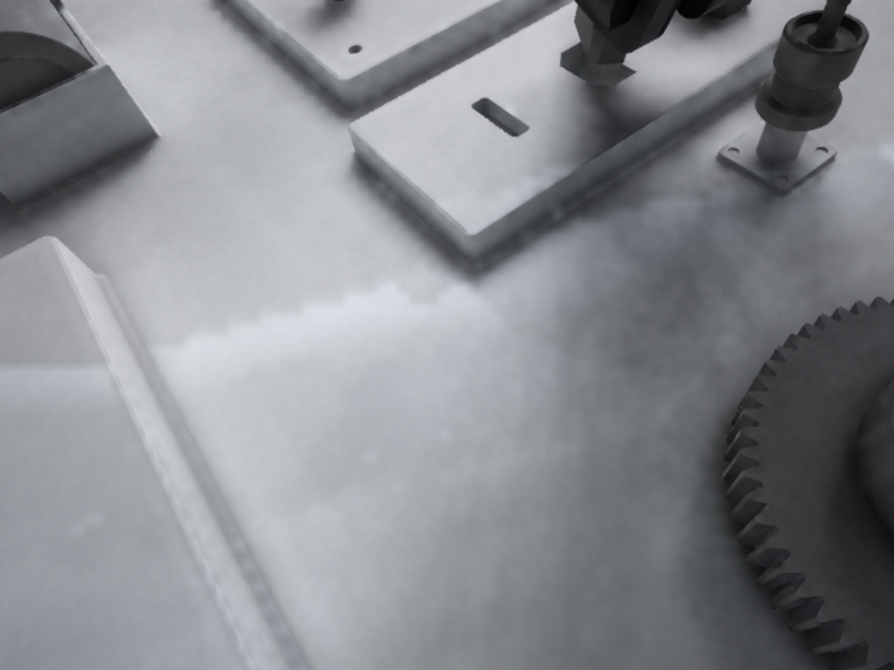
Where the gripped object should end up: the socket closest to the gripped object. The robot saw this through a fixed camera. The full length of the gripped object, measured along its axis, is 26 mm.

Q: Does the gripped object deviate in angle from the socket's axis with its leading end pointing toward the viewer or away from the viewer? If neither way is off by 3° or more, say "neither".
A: away
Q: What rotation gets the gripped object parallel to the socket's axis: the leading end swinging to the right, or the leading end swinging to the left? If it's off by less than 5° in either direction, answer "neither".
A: right
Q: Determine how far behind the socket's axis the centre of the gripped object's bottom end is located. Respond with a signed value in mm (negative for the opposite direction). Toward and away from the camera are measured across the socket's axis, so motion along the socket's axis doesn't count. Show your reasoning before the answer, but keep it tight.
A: Leading end at (597,38), socket at (592,65)
Gap along the axis ≈ 4.9 mm
Pushed straight in, it lands at (596,60)
Its miss has a component of 5.0 px away from the viewer
Scale that way ≈ 2.47 px/mm
Offset = 5.0 / 2.47 = 2.0 mm
Answer: 2.0
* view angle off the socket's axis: 59°
